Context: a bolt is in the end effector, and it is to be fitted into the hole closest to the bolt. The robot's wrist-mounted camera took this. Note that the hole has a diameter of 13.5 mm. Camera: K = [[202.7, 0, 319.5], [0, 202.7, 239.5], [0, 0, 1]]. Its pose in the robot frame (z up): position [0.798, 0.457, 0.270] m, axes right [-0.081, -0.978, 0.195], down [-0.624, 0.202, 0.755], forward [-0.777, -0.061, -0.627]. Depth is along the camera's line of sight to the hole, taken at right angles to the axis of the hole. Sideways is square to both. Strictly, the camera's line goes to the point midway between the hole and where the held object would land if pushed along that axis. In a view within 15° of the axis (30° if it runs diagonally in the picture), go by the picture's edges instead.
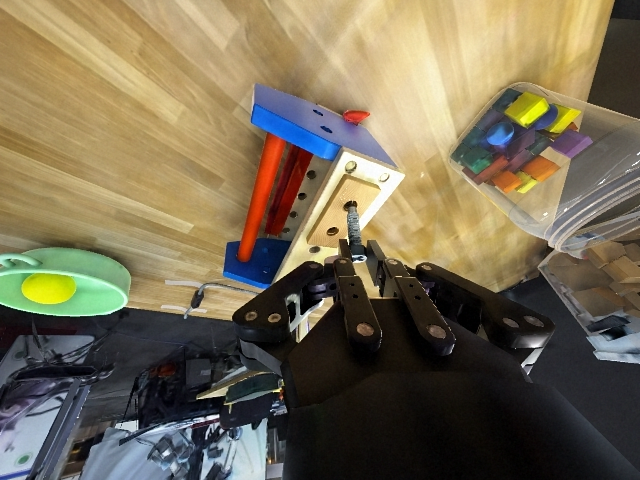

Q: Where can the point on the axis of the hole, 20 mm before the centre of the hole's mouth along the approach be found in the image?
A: (356, 220)
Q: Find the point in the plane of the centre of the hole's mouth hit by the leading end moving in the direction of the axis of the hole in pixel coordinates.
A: (351, 206)
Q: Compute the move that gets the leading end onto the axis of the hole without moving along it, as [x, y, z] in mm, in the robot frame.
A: [0.2, 0.6, 0.0]
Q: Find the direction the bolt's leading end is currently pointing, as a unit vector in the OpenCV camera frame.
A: [-0.01, -0.91, 0.42]
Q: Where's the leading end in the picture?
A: (352, 208)
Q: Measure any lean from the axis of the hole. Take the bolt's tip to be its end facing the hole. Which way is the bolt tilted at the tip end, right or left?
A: Right
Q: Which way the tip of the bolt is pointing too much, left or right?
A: It points too much to the right.
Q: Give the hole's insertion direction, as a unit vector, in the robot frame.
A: [0.00, 0.00, -1.00]
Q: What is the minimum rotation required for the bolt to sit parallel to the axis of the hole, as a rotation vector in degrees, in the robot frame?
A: [12, 14, 0]
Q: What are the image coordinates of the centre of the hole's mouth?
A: (350, 206)
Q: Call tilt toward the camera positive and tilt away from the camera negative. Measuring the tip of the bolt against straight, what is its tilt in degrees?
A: +9°
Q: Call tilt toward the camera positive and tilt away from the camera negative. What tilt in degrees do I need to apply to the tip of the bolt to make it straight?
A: -9°
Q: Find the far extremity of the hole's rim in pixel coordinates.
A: (352, 210)
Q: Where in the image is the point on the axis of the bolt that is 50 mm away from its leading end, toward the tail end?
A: (356, 258)
